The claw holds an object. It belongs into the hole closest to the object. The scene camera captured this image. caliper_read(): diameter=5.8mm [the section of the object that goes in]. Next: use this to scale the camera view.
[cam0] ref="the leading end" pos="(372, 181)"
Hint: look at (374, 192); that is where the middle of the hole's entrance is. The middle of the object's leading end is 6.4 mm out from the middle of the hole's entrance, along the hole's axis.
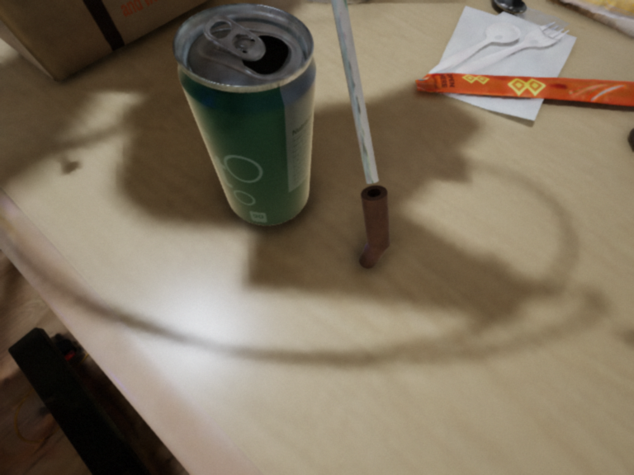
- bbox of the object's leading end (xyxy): [366, 179, 378, 183]
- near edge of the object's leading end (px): (372, 183)
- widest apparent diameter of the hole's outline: 14 px
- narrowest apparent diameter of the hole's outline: 8 px
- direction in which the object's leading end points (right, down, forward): [0.25, 0.89, 0.38]
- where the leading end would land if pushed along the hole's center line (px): (373, 192)
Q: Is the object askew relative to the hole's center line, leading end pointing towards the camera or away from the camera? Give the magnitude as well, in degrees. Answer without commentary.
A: towards, 19°
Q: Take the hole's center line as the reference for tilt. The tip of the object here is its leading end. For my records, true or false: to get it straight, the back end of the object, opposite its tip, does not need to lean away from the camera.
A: True
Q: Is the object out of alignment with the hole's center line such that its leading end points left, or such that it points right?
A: right
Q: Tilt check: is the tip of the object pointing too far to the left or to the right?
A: right
